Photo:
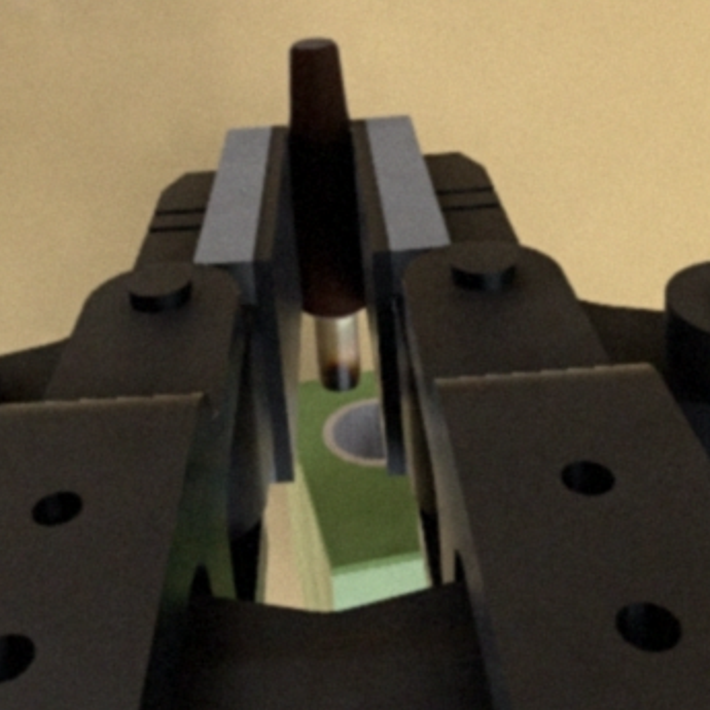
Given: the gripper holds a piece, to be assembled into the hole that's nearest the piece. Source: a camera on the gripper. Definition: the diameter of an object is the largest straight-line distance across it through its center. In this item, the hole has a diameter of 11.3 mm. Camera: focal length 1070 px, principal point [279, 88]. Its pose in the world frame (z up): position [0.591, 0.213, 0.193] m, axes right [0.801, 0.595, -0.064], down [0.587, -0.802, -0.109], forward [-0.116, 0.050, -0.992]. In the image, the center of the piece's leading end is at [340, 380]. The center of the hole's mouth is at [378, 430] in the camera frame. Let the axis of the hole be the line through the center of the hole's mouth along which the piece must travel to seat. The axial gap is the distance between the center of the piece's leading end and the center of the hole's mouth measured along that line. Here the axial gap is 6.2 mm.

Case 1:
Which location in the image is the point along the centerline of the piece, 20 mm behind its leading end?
[328, 233]
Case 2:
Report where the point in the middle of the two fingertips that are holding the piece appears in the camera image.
[325, 224]
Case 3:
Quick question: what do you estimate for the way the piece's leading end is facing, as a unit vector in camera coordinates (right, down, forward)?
[0.09, 0.95, 0.30]
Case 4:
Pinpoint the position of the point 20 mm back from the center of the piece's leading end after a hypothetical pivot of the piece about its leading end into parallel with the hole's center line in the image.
[328, 233]
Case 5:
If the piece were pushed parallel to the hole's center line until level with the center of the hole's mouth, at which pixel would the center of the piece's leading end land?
[343, 423]
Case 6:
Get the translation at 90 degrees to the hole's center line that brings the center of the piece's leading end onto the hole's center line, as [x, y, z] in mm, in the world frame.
[3.7, 2.2, 1.6]
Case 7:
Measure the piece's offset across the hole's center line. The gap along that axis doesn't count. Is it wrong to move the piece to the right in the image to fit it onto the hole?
No
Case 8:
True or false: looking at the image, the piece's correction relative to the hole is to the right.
True
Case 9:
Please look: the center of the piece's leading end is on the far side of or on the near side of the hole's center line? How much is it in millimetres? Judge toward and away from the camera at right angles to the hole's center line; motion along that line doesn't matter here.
1.8 mm to the far side
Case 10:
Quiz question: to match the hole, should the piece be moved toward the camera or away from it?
Toward it
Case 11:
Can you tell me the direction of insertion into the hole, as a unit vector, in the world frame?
[0.59, -0.69, -0.41]
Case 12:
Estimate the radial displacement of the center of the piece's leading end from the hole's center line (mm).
4.5
